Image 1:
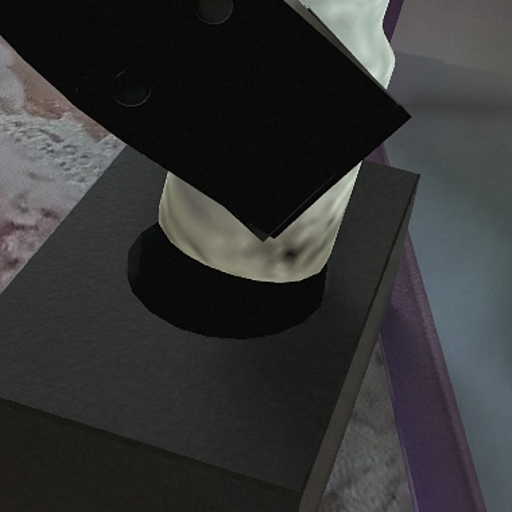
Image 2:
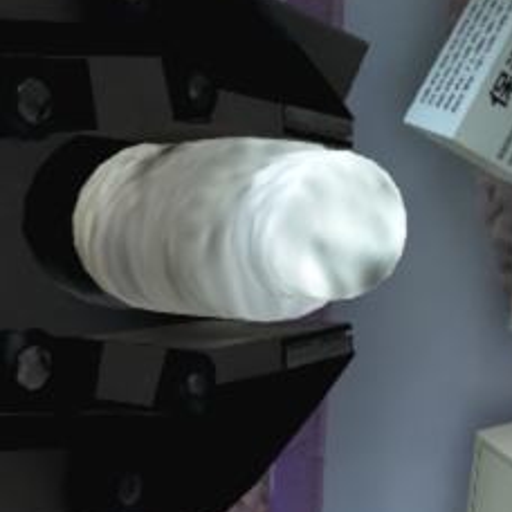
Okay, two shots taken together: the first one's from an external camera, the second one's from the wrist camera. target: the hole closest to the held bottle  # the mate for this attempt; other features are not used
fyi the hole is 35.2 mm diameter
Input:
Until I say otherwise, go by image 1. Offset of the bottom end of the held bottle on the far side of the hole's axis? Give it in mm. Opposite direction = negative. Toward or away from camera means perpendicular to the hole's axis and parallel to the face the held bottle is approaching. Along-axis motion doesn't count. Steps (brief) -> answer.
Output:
Image 1: leading end at [240, 246], hole at [228, 268]
Image 2: leading end at [161, 226], hole at [143, 215]
Let g be the gap along the axis, d the offset away from image 1's camera, and s the offset to the right in image 1
s ≈ 1.6 mm
In image 1 it looks 4.0 mm out along the axis: 0.77 g + 0.64 d = 4.0
In image 2 it looks 3.3 mm out along the axis: 0.34 g - 0.65 d + 0.68 s = 3.3
Solving: g = 5.6 mm, d = -0.5 mm
=> -0.5
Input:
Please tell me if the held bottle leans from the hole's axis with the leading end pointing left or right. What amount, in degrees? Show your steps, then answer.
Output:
Leading end at [240, 246]
30 mm back along its center line: [290, 78]
If it were straight, that would be at [257, 91]
The difference has a component of 32.8 px right
At about 6.45 px/mm, that's 32.8 / 6.45 = 5.1 mm
Its tail end leans asin(5.1 / 30) = 10° that way, so its leading end points left
=> 10 degrees left
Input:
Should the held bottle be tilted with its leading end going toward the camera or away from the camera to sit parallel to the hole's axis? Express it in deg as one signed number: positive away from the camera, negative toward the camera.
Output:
16
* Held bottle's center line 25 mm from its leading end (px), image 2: [236, 225]
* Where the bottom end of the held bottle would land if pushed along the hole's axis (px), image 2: [152, 218]
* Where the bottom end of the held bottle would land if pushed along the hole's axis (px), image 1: [237, 271]
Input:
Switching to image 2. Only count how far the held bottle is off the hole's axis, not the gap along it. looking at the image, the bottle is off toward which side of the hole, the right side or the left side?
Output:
the right side
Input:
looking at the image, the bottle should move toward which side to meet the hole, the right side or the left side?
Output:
the left side
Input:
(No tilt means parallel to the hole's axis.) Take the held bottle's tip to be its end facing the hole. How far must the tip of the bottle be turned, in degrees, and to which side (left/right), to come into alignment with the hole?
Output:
14 degrees, right
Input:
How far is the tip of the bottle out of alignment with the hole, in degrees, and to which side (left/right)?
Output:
14 degrees, left
